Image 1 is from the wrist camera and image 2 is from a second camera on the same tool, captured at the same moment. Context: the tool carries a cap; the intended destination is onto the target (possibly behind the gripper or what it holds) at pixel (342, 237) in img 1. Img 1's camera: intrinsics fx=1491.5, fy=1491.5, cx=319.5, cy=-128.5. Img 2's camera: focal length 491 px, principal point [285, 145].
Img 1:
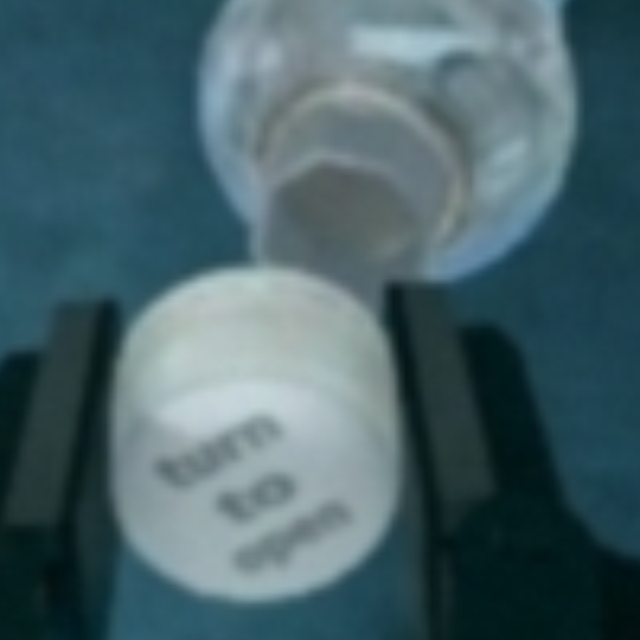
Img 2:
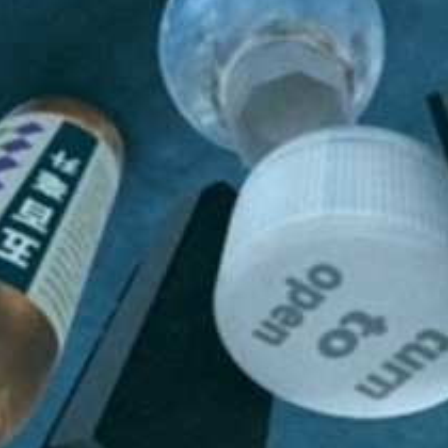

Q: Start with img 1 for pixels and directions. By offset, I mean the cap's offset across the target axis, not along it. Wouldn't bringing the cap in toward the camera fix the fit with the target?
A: Yes
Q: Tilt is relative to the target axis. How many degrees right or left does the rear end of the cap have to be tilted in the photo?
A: 13° left.
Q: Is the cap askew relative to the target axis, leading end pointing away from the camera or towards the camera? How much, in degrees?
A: 2° towards
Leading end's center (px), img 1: [256, 382]
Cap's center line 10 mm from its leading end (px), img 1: [256, 447]
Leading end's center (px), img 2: [352, 230]
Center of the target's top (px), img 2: [292, 128]
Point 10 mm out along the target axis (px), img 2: [299, 153]
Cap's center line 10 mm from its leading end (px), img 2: [351, 286]
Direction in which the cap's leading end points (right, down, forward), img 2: [0.13, -0.48, 0.87]
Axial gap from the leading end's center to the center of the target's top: 34 mm
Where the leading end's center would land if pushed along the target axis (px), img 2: [312, 118]
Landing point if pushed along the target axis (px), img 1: [310, 234]
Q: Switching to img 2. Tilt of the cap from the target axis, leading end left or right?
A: Right
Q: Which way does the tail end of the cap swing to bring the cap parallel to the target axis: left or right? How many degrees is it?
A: 13° right
